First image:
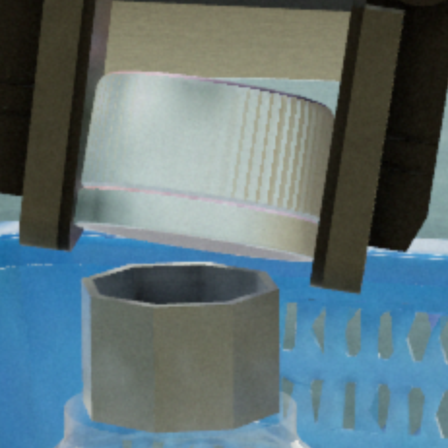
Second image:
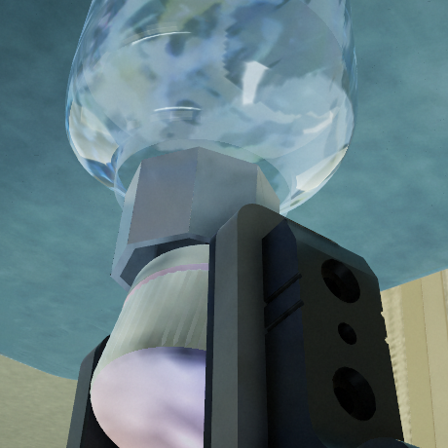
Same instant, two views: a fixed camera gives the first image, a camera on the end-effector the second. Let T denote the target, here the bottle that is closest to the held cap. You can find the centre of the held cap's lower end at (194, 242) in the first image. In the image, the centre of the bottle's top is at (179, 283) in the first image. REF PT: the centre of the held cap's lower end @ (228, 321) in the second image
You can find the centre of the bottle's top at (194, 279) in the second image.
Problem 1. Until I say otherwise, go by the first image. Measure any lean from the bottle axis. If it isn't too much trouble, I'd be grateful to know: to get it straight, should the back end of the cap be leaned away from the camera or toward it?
Toward
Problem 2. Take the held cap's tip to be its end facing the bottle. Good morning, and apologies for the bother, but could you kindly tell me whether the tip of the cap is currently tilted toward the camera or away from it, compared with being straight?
Toward
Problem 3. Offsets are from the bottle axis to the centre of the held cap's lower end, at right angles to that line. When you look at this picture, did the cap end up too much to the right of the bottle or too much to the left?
right
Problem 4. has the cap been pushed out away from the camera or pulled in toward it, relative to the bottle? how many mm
pulled in toward the camera, 5.8 mm
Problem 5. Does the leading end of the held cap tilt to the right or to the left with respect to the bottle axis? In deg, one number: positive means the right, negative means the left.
-9.1
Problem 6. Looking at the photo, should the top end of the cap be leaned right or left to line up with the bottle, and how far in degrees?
Left, 9.1°
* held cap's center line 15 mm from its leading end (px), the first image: (212, 129)
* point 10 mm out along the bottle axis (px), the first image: (178, 210)
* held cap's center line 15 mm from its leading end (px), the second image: (205, 395)
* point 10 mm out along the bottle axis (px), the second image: (187, 334)
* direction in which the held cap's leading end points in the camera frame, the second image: [0.14, -0.61, 0.78]
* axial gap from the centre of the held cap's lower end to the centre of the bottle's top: 6.8 mm
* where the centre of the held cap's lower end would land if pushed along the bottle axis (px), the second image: (231, 284)
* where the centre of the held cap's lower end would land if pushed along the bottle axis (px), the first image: (195, 293)
